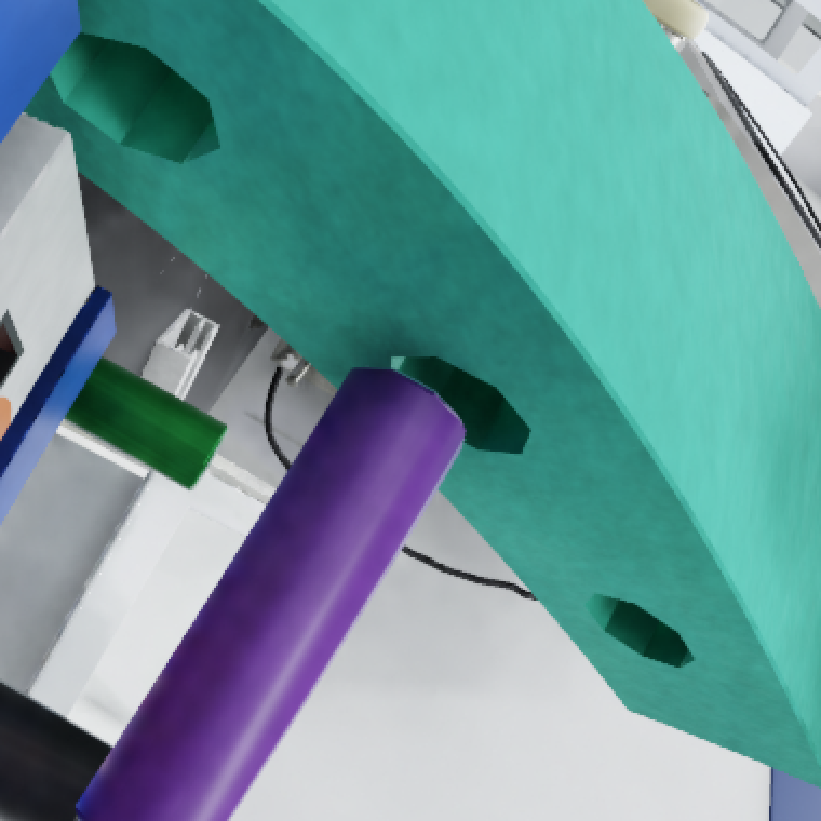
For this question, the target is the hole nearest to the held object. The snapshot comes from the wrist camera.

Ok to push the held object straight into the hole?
No. Swing the held object's rear end 2 deg nearer to the camera, pivoting on its leading end. Shift the held object 6.0 mm to the right and 1.4 mm nearer to the camera. Then push it straight in.
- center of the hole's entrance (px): (458,405)
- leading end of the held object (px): (412,400)
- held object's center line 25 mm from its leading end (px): (326,542)
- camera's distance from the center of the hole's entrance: 14.9 cm
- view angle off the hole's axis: 65 deg
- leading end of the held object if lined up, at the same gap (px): (451,419)
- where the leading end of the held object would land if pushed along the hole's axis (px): (419,387)
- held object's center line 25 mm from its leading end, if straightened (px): (331,544)
